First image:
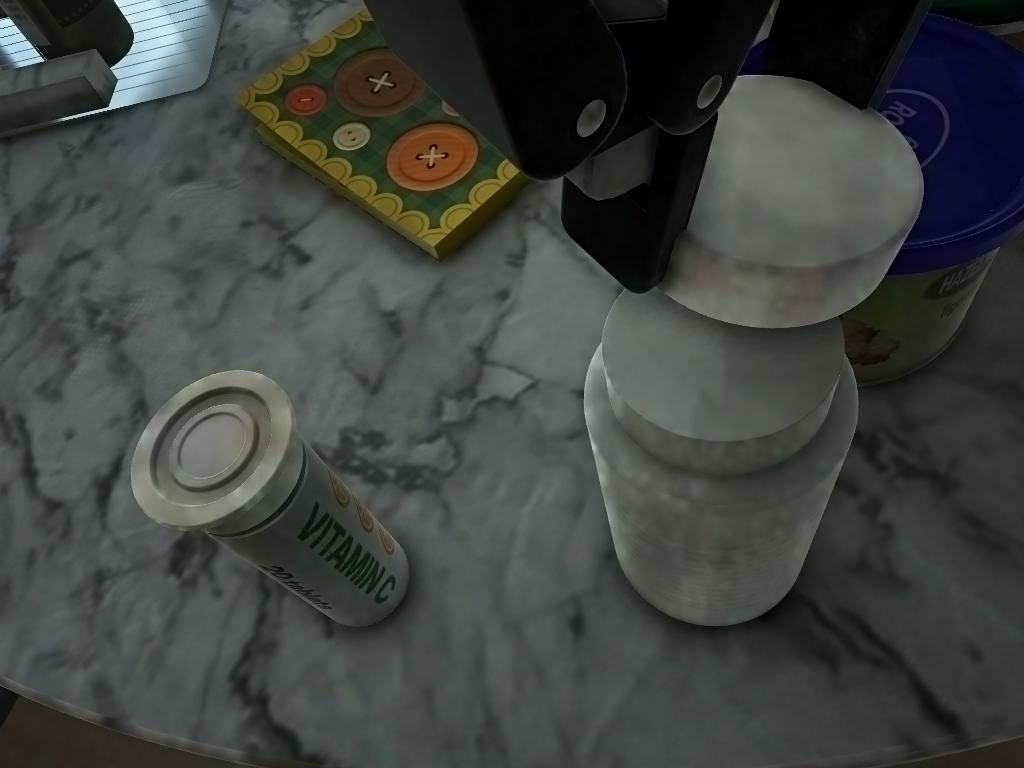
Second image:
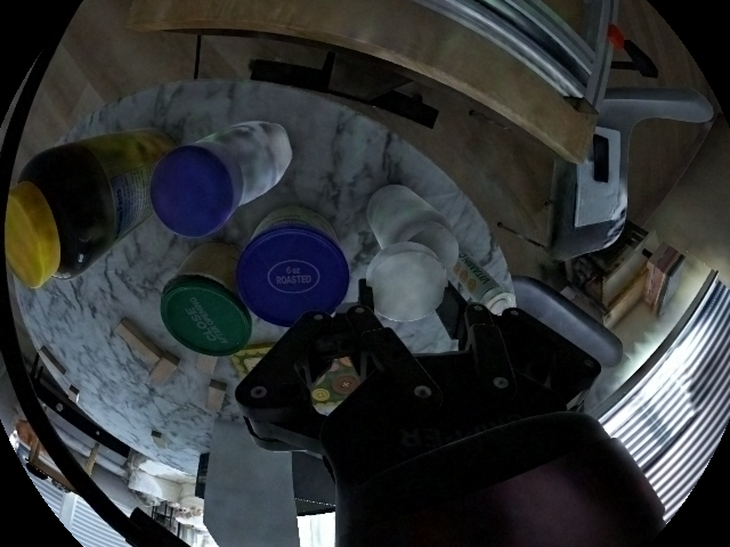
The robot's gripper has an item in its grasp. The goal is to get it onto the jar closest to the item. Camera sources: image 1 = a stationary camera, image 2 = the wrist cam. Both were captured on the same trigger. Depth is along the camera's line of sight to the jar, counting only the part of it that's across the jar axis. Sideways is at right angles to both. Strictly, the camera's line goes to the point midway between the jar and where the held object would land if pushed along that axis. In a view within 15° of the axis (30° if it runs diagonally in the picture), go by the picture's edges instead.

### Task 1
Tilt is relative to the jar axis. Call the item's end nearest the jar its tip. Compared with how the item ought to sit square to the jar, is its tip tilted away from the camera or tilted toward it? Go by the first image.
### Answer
Toward it
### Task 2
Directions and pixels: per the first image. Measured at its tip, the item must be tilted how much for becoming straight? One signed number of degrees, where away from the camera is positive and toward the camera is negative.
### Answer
+2°
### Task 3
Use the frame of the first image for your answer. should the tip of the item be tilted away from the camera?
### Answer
yes
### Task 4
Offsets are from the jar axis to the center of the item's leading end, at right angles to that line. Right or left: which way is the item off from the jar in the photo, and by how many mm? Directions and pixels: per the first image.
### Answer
Right, 4.3 mm
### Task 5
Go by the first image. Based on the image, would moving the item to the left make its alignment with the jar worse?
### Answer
No
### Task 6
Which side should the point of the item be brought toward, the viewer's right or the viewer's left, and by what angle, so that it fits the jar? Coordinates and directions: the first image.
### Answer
The viewer's right, 9°
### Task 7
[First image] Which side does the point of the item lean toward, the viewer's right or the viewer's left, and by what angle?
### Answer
The viewer's left, 9°
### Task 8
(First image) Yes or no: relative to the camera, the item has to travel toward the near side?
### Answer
Yes
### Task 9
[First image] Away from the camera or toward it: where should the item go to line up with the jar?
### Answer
Toward it
